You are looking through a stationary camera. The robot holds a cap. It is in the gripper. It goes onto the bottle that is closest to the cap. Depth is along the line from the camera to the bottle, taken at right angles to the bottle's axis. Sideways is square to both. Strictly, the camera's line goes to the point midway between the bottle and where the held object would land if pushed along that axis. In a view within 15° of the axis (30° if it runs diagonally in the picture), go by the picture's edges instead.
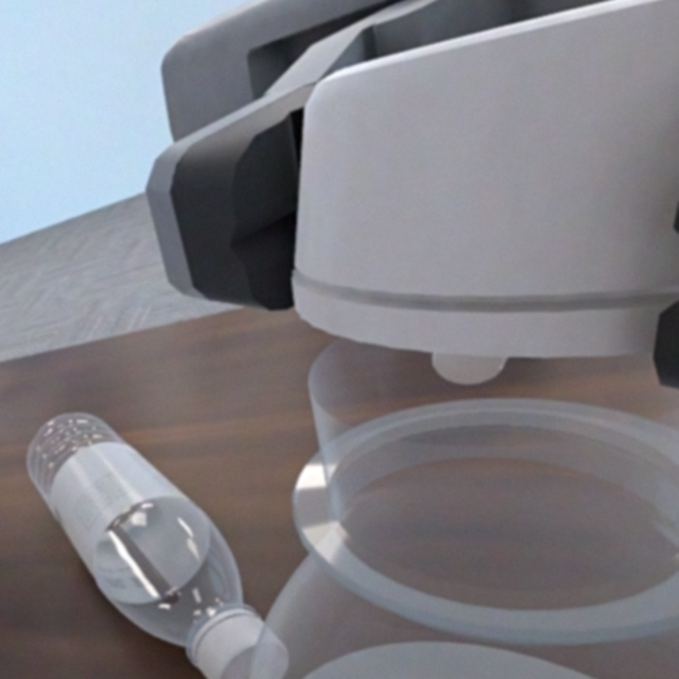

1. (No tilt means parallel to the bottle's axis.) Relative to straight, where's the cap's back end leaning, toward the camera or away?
It's leaning away from the camera.

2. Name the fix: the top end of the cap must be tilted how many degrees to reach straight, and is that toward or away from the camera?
10 degrees toward the camera

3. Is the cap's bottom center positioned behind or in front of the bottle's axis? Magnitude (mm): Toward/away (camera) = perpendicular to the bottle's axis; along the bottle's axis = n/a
behind, 2 mm

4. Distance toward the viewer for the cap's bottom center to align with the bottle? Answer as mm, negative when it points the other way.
+2

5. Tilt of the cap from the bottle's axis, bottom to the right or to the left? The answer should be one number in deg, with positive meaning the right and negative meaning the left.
-8

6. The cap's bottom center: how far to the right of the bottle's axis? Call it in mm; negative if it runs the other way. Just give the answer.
+2

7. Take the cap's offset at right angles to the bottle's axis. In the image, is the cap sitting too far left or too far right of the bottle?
Right
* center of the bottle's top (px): (485, 487)
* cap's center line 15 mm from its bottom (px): (552, 78)
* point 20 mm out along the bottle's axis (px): (482, 296)
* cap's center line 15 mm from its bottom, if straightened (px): (511, 93)
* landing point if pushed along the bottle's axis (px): (507, 474)
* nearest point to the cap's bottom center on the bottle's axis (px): (482, 306)
